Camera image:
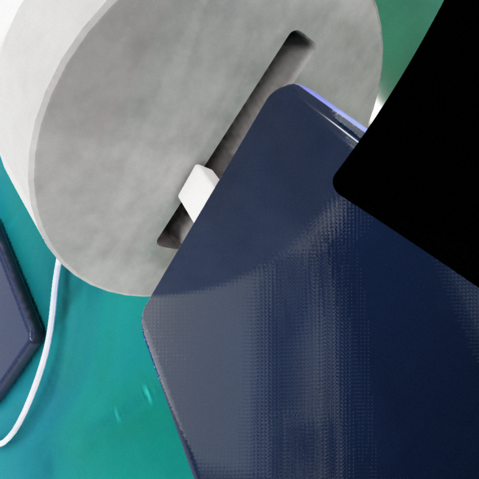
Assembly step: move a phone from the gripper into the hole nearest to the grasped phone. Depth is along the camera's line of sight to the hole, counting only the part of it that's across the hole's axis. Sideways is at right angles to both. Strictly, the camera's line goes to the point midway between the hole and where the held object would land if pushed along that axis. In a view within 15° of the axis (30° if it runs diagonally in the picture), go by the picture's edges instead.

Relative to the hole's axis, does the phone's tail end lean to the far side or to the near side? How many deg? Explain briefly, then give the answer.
If it were straight, the phone would be seen about 48° from end-on
It's seen about 33° from end-on
Its tail end leans 48 - 33 = 15° to the near side, so its leading end points to the far side
Answer: 15 deg to the near side
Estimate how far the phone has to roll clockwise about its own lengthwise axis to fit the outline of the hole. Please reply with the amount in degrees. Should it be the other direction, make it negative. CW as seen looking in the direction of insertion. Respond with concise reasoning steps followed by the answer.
Across its leading end, its midline runs from (185, 199) to (204, 165)
Matched to the hole, that would run from (184, 199) to (205, 165)
So it's rolled about 2° counterclockwise
Answer: 2
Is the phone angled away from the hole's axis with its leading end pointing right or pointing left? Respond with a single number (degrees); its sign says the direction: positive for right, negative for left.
4
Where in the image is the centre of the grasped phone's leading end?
(194, 182)
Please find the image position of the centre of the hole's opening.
(232, 149)
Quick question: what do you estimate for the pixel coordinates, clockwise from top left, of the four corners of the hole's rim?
(294, 26), (318, 45), (182, 250), (153, 245)
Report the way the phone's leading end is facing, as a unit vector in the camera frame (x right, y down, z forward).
[-0.37, -0.54, 0.75]
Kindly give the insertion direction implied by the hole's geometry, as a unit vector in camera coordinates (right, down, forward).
[-0.55, -0.61, 0.57]
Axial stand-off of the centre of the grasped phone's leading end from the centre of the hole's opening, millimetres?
1.5 mm
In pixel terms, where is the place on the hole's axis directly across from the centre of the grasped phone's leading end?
(235, 152)
